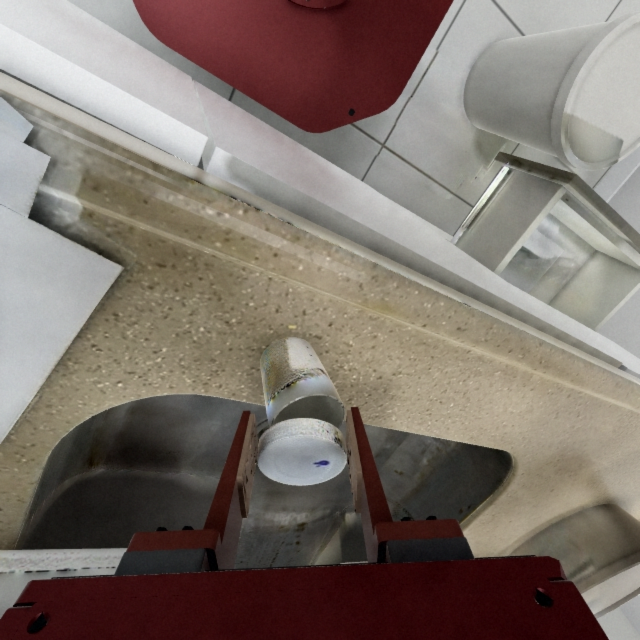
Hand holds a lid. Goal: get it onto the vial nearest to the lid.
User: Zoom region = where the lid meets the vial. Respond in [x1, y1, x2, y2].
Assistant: [220, 350, 400, 530]
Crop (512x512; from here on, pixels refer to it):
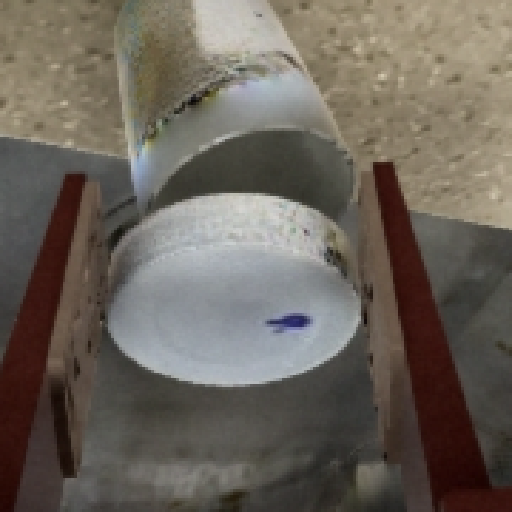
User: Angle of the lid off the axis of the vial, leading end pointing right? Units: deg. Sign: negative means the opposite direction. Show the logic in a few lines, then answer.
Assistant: Leading end at x=234, y=269
10 mm back along its center line: x=234, y=322
If it were straight, that would be at x=248, y=318
The difference has a component of 15.0 px left
At about 6.09 px/mm, that's 15.0 / 6.09 = 2.5 mm
Its rear end leans asin(2.5 / 10) = 14° that way, so its leading end points right
=> 14
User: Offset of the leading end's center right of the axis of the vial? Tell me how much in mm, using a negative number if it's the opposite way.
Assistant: -6.4
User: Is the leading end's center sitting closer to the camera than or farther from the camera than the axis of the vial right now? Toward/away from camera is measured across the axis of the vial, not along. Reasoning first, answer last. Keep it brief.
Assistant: Leading end at x=234, y=269, vial at x=252, y=207
Gap along the axis ≈ 7.1 mm
Pushed straight on, it lands at x=224, y=237
Its miss has a component of 18.8 px farther from the camera
Scale that way ≈ 3.58 px/mm
Offset = 18.8 / 3.58 = 5.3 mm
=> farther
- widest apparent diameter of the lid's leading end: 247 px
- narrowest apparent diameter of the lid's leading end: 144 px
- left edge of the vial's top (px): x=146, y=244
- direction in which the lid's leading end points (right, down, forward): [-0.04, -0.61, 0.79]
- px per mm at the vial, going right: 5.7
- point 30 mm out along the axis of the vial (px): x=303, y=355
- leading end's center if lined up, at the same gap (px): x=263, y=238
